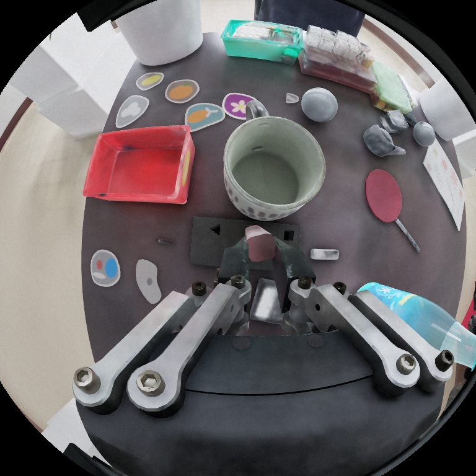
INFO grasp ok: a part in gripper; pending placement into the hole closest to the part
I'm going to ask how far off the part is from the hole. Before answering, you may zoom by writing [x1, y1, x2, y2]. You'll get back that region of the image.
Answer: [210, 170, 310, 270]
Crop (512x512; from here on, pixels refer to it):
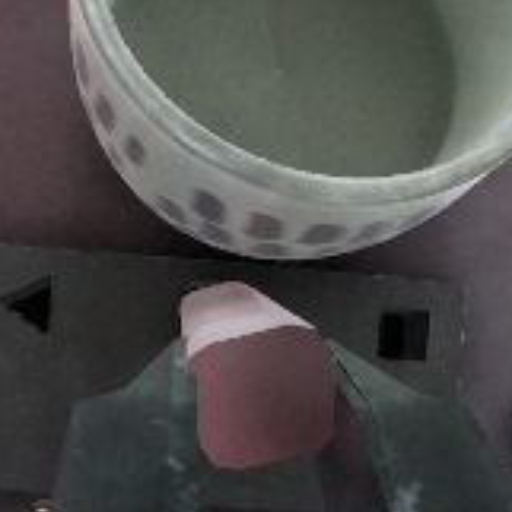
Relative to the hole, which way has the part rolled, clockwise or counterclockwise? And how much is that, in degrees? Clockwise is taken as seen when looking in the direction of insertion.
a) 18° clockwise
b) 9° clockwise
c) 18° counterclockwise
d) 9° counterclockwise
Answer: c
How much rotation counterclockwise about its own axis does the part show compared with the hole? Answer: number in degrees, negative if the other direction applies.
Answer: +18
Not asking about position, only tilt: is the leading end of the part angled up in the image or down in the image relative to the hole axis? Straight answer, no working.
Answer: Up
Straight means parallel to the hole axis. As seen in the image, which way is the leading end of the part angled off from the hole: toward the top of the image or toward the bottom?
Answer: top
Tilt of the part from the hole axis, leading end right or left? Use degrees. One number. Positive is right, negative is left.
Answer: +2
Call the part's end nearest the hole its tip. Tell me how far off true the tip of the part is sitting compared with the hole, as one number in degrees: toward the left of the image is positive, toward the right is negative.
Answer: -2°
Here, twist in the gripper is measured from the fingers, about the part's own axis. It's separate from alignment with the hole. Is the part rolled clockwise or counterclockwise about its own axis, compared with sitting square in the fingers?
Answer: Counterclockwise
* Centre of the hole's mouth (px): (220, 318)
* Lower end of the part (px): (220, 318)
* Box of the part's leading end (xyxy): [181, 281, 259, 354]
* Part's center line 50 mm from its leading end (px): (232, 340)
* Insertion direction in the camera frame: [-0.01, 0.01, 1.00]
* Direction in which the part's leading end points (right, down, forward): [0.03, -0.11, 0.99]
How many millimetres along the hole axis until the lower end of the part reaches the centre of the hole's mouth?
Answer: Unclear from nearly end-on: about 0 to 21 mm. A look from the side would settle it.
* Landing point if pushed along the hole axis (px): (219, 318)
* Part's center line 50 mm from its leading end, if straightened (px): (244, 305)
